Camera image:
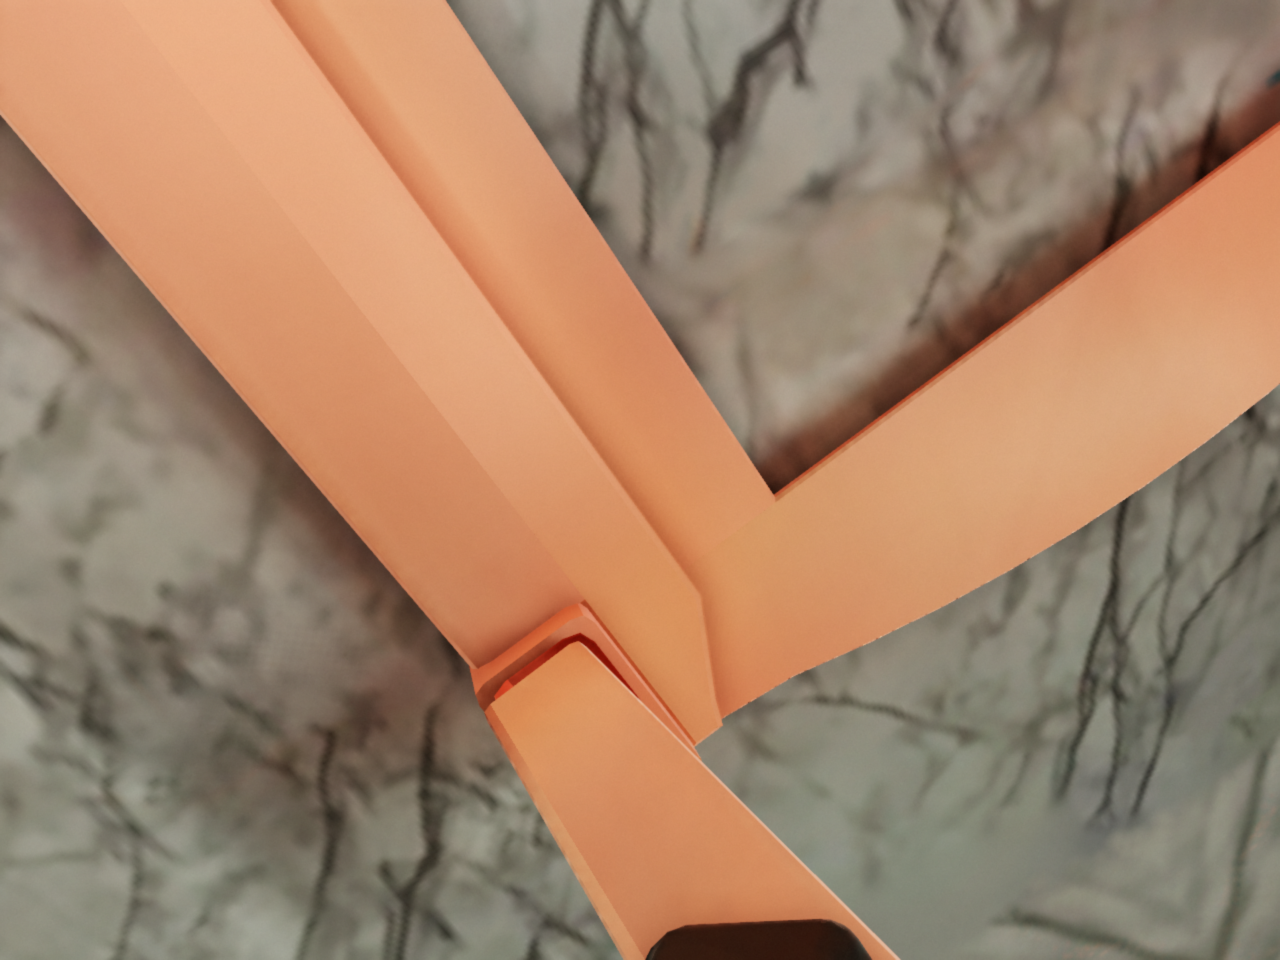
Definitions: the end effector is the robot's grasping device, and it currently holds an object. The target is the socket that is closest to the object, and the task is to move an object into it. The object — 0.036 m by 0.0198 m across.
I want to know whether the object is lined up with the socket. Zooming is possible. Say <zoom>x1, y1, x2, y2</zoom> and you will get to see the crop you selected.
<zoom>360, 480, 840, 960</zoom>
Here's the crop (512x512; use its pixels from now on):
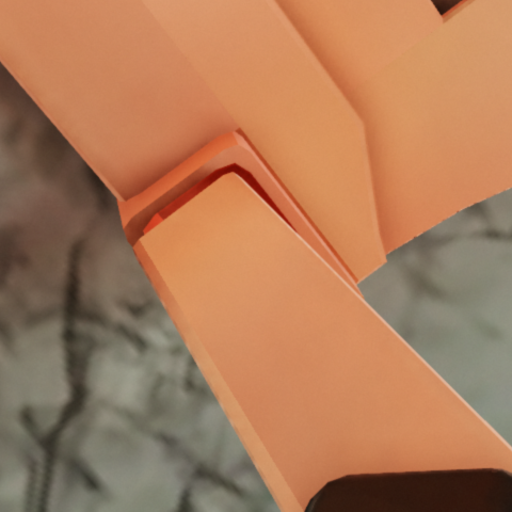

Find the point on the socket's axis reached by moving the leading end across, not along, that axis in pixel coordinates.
[260, 297]

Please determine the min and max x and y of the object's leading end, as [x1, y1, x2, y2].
[128, 167, 352, 414]

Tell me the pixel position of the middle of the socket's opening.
[249, 270]

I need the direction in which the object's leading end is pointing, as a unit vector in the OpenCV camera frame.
[-0.32, -0.14, 0.94]

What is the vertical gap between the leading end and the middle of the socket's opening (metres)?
0.0090

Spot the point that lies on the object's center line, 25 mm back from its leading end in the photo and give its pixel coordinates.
[295, 360]

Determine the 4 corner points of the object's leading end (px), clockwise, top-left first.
[128, 247], [233, 167], [352, 336], [255, 414]

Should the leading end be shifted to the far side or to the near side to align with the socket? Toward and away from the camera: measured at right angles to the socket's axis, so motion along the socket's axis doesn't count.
Far side

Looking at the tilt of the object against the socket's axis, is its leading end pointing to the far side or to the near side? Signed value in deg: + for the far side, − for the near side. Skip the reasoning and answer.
+5

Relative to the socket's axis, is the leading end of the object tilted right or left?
Left

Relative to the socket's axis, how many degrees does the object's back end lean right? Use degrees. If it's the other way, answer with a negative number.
+7

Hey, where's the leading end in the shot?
[244, 293]

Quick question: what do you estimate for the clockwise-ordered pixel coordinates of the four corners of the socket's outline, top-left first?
[132, 229], [236, 153], [358, 308], [262, 380]

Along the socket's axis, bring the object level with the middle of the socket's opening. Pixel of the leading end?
[234, 266]

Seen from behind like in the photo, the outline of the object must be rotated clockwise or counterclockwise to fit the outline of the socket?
counterclockwise

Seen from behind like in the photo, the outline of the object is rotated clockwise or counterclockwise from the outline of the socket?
clockwise
